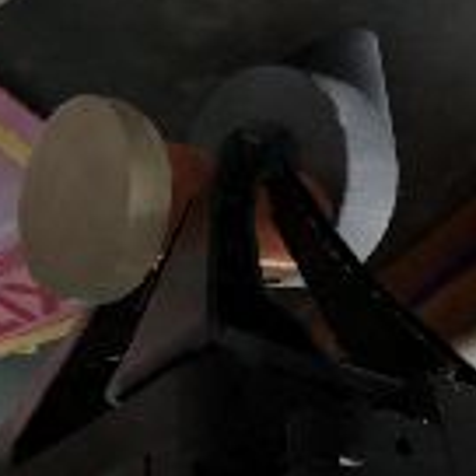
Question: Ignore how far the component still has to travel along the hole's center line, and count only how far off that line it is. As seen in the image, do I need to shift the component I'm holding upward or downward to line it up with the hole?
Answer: upward
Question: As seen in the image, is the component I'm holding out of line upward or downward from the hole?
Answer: downward
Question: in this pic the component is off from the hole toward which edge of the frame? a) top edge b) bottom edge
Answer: b
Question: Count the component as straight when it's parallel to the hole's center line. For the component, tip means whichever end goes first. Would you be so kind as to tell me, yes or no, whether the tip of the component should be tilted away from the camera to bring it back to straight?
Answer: Yes
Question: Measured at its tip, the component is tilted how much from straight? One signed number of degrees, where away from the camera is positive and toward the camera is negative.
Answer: -2°
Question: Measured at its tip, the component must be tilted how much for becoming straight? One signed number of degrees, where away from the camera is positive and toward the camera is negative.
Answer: +2°
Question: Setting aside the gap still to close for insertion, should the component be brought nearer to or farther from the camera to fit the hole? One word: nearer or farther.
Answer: farther
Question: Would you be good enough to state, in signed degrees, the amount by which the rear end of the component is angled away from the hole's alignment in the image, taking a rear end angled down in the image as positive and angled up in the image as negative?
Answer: -2°
